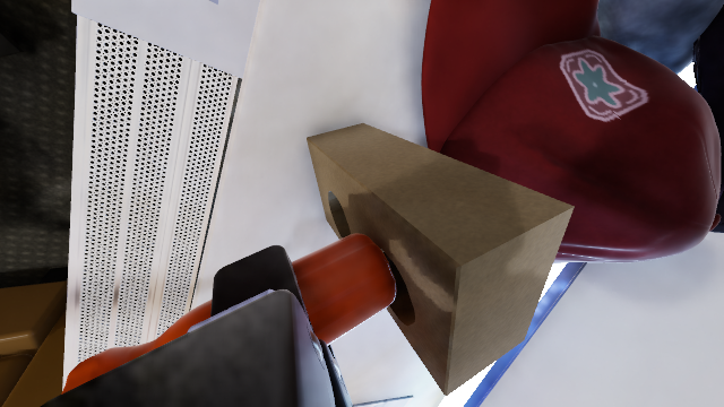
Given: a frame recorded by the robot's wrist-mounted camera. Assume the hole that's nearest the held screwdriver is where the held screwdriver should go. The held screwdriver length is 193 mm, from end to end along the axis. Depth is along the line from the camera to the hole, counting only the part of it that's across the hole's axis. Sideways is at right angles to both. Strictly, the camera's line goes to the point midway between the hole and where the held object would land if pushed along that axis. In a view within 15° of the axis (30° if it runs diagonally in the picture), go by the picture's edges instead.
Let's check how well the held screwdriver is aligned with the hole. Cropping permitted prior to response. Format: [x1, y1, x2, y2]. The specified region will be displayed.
[250, 180, 450, 380]
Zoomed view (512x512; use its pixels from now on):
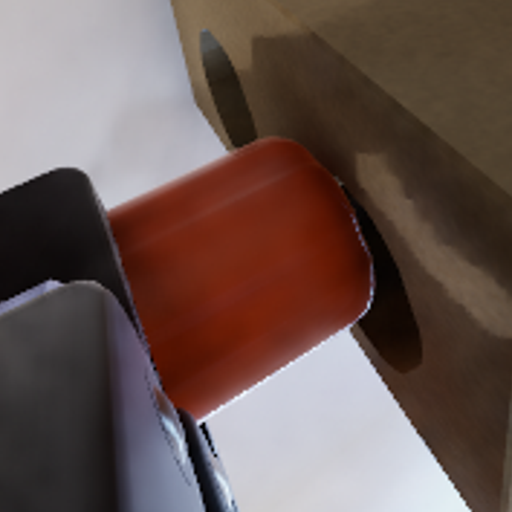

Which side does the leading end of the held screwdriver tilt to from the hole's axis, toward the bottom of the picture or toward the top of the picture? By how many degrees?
4° up

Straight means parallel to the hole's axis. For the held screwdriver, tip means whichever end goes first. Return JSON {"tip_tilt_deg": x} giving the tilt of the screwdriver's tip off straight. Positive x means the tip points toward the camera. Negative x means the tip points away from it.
{"tip_tilt_deg": -2}

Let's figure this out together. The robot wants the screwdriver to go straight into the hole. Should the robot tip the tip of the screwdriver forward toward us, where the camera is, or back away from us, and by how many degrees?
Forward toward us, 2 degrees.

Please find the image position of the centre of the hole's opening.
[358, 269]

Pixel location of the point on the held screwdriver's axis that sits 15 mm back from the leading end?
[240, 265]

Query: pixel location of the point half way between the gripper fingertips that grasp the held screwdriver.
[56, 292]

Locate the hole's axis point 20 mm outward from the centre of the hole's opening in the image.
[231, 332]

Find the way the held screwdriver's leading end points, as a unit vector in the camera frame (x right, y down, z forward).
[0.86, -0.37, 0.35]

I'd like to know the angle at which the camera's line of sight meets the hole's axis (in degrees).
73

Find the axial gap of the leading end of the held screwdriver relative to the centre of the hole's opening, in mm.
0.6

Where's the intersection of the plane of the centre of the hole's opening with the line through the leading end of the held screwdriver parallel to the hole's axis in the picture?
[334, 214]
